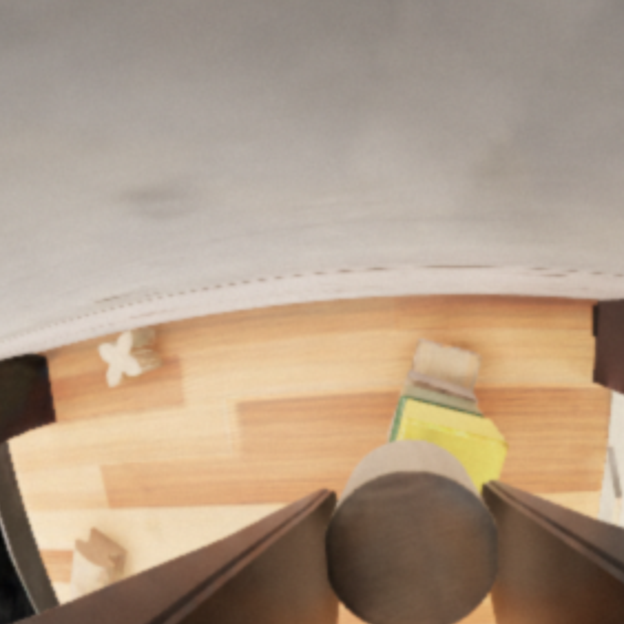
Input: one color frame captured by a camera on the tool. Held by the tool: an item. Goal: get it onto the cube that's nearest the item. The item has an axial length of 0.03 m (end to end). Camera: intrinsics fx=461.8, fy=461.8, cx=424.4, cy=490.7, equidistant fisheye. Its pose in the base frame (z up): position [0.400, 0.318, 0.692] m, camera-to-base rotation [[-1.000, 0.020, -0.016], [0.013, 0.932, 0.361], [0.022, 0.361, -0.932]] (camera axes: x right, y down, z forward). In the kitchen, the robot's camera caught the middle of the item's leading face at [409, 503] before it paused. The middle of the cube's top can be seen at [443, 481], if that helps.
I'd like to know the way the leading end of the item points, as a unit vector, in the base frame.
[0.02, 0.10, -0.99]
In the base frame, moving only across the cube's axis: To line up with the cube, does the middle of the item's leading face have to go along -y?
No
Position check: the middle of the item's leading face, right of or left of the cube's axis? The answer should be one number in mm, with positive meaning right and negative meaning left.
-8.6
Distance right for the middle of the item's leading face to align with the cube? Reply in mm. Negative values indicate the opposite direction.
8.6
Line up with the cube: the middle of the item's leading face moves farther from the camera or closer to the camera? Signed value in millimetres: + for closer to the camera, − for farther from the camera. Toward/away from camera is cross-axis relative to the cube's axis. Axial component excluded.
-4.3
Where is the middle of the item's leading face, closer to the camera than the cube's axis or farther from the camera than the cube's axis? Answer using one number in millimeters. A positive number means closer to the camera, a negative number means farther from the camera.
4.3
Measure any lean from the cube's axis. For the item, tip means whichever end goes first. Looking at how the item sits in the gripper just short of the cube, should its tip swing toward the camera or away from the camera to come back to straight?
Its tip should swing 6° toward the camera.
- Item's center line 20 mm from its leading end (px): [411, 536]
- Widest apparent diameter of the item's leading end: 129 px
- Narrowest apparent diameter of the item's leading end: 123 px
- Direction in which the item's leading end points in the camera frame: [-0.04, -0.26, 0.96]
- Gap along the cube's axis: 23.6 mm
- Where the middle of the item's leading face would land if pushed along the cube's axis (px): [410, 469]
